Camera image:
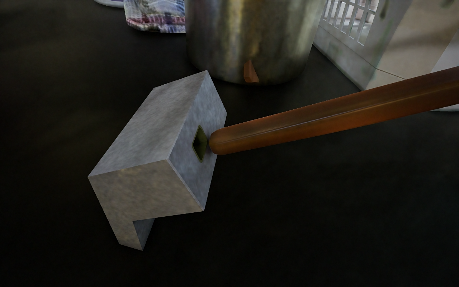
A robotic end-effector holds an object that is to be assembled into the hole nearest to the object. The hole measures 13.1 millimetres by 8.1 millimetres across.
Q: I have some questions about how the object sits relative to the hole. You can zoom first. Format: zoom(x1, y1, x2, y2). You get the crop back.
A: zoom(190, 70, 320, 200)
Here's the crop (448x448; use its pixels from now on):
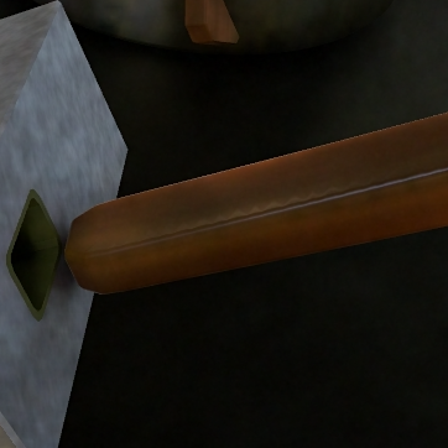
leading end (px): (74, 254)
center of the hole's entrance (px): (36, 253)
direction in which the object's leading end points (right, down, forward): [-0.93, 0.20, 0.31]
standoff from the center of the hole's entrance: 1.1 mm
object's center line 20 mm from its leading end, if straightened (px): (228, 218)
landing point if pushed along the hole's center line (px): (66, 256)
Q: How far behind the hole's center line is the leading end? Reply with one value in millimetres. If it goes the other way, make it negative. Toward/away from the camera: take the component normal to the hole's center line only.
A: 8.4
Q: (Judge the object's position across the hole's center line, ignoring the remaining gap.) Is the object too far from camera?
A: Yes
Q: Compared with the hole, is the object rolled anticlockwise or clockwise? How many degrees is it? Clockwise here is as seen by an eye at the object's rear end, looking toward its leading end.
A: anticlockwise, 1.5°
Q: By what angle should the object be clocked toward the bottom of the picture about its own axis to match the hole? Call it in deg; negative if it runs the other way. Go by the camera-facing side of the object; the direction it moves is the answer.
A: -1.5
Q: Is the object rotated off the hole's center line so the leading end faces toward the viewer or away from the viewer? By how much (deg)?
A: toward, 0.5°
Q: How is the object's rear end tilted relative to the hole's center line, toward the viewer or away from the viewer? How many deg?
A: away, 0.5°
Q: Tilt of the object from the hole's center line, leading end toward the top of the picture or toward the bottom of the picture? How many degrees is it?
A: up, 0.6°
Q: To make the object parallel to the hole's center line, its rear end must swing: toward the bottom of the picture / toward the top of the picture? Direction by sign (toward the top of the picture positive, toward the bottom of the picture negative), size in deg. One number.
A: 0.6
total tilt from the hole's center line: 0.8°
